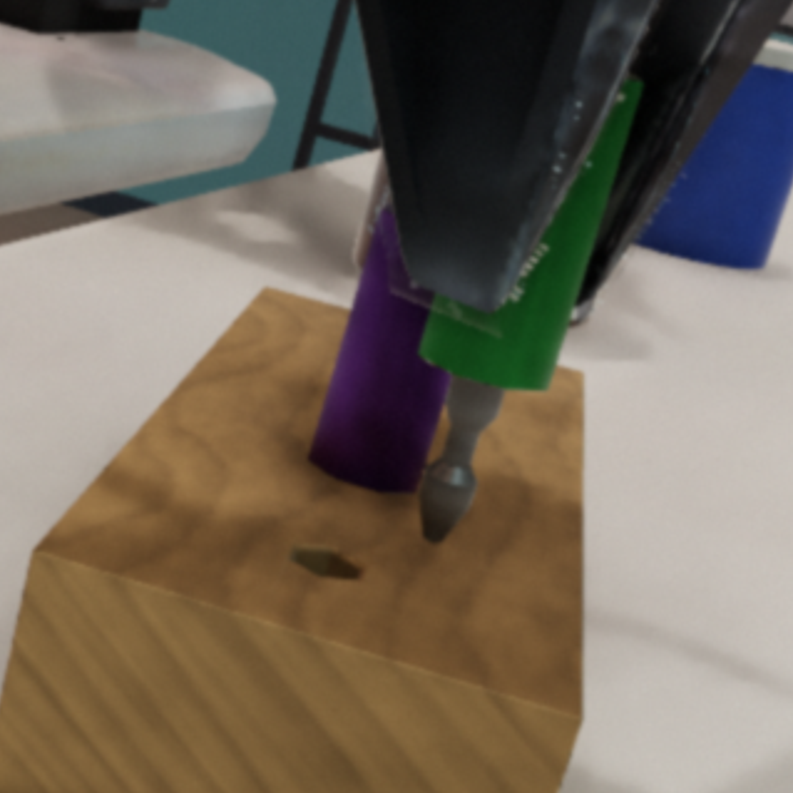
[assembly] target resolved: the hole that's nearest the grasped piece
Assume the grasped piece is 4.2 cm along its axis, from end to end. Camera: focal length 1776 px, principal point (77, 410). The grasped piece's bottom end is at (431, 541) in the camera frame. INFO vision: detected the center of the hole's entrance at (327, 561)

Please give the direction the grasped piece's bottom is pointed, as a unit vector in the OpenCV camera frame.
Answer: [-0.21, 0.93, 0.30]
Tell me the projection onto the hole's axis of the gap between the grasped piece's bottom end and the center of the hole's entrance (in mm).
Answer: 2.5 mm
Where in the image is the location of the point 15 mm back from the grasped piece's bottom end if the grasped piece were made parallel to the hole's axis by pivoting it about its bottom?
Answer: (479, 379)
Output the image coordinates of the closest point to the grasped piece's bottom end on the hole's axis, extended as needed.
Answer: (335, 534)
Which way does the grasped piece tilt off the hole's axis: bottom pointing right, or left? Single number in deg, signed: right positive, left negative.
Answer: 0
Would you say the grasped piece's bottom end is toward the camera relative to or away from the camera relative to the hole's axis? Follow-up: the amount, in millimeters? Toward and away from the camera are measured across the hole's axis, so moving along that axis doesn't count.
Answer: away, 5.3 mm
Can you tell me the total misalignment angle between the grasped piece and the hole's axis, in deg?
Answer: 1°
